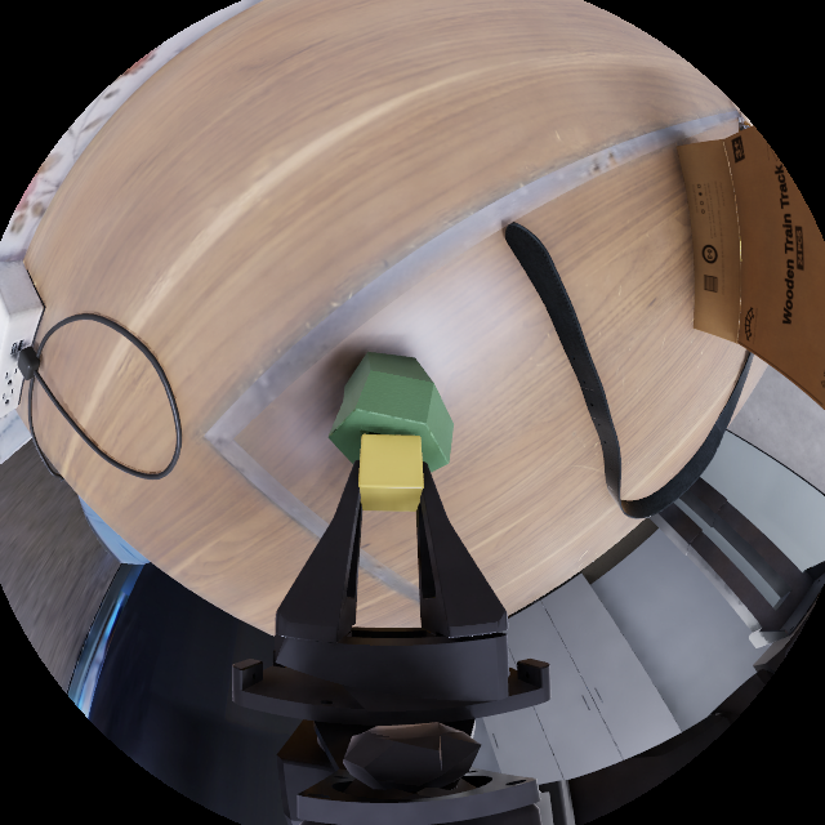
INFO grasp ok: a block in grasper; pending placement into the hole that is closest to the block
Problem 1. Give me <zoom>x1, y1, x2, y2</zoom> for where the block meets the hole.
<zoom>310, 390, 440, 520</zoom>
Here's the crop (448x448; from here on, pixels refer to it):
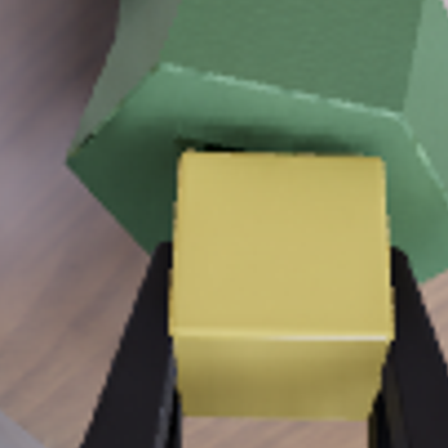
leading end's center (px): (279, 207)
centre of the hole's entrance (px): (267, 211)
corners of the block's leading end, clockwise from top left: (180, 148), (383, 153), (364, 257), (188, 253)
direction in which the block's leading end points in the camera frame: [-0.04, -0.77, 0.64]
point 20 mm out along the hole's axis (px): (235, 331)
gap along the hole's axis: 3.8 mm
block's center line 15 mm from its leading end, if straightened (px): (254, 300)
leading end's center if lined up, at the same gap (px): (261, 233)
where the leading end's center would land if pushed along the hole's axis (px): (284, 185)
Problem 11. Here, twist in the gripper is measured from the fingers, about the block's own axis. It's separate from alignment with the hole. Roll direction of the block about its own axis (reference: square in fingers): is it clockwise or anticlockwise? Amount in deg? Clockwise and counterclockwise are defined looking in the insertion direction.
0°
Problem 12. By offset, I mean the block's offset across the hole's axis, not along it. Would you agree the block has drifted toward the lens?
Yes
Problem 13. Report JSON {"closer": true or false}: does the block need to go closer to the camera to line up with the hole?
{"closer": false}
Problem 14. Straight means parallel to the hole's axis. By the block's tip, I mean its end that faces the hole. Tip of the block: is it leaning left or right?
Left.
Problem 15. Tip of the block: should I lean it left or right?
Right.
